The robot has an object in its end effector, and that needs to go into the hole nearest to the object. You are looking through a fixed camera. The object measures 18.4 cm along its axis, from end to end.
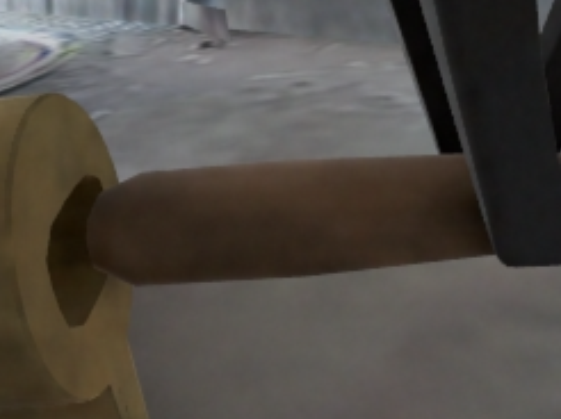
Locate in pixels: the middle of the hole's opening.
[85, 246]

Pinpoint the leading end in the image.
[99, 229]

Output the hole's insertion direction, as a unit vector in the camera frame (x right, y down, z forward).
[-0.99, 0.10, -0.02]

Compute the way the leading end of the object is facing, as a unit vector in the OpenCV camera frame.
[-0.99, 0.07, -0.11]

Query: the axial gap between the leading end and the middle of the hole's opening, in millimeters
2 mm

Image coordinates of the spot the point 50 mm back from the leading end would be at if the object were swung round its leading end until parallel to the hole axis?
[438, 195]

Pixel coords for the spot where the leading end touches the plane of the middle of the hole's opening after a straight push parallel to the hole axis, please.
[87, 230]

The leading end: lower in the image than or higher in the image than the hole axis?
Higher

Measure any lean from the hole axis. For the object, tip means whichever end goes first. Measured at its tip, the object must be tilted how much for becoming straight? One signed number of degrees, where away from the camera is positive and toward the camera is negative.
+5°

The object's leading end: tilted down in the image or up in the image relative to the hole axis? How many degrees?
Up, 2°

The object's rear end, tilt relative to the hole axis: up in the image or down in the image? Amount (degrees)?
Down, 2°

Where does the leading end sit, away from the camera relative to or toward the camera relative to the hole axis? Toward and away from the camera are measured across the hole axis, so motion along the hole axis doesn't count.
Away

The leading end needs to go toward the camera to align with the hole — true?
Yes

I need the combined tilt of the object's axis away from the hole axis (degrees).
5°
